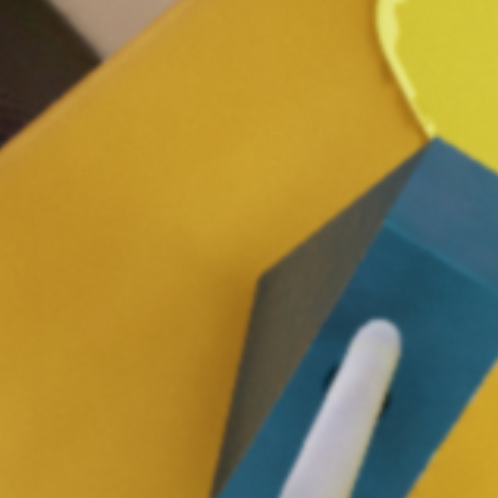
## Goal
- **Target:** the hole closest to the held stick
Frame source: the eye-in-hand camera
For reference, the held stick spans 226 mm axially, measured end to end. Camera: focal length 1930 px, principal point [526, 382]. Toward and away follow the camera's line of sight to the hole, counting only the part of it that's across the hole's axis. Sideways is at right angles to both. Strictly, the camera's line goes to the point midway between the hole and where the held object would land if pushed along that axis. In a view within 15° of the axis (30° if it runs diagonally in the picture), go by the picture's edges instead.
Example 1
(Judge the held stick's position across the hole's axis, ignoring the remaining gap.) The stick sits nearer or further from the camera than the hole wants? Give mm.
Nearer, 8.9 mm.
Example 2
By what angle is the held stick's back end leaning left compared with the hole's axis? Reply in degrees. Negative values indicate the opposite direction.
-3
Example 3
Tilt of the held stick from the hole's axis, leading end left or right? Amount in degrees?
left, 3 degrees
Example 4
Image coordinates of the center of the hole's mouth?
[356, 393]
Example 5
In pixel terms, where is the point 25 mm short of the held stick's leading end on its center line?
[336, 445]
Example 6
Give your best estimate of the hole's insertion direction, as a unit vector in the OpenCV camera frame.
[0.16, -0.43, 0.89]
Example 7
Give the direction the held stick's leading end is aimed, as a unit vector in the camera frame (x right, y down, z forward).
[0.10, -0.44, 0.89]
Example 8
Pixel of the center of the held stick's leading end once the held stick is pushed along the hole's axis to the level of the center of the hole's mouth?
[386, 325]
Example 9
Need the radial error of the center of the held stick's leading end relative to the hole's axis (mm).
8.9 mm
